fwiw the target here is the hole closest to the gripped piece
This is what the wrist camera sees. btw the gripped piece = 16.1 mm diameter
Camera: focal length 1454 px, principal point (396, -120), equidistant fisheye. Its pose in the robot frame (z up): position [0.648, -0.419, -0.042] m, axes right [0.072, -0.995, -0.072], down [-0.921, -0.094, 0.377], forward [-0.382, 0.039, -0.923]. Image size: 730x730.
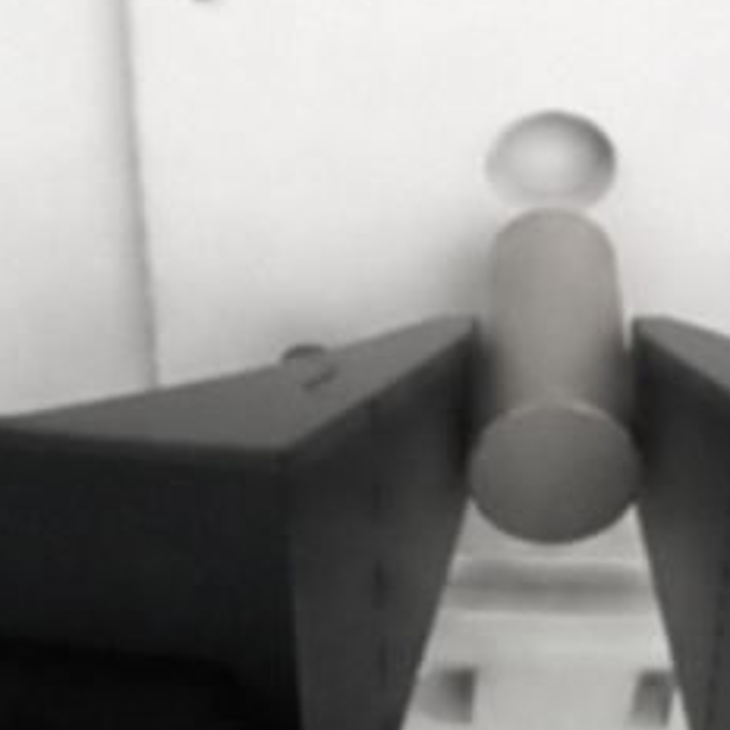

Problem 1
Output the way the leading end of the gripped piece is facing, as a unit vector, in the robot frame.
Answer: [-0.23, -0.04, -0.97]
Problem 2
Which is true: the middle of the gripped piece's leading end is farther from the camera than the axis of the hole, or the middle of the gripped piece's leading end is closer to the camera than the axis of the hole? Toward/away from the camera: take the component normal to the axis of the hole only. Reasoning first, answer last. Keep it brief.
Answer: Leading end at (551, 266), hole at (550, 167)
Gap along the axis ≈ 17.1 mm
Pushed straight in, it lands at (549, 188)
Its miss has a component of 20.8 px farther from the camera
Scale that way ≈ 6.25 px/mm
Offset = 20.8 / 6.25 = 3.3 mm
Answer: farther
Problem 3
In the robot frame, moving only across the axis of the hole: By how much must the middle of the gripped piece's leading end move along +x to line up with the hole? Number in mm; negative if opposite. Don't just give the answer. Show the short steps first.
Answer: Move right ≈ 0.3 mm, along [0.15, -0.99, 0.00]
Move farther from the camera ≈ -3.3 mm, along [-0.99, -0.15, 0.00]
x: 0.3 × 0.15 + -3.3 × -0.99 = 3.3 mm
Answer: 3.3
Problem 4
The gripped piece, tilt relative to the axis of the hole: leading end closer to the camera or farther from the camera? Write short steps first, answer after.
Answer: Leading end at (551, 266)
30 mm back along its center line: (553, 381)
If it were straight, that would be at (555, 435)
The difference has a component of 48.8 px closer to the camera
At about 6.85 px/mm, that's 48.8 / 6.85 = 7.1 mm
Its back end leans asin(7.1 / 30) = 14° that way, so its leading end points farther from the camera
Answer: farther
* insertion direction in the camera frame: [0.07, -0.38, 0.92]
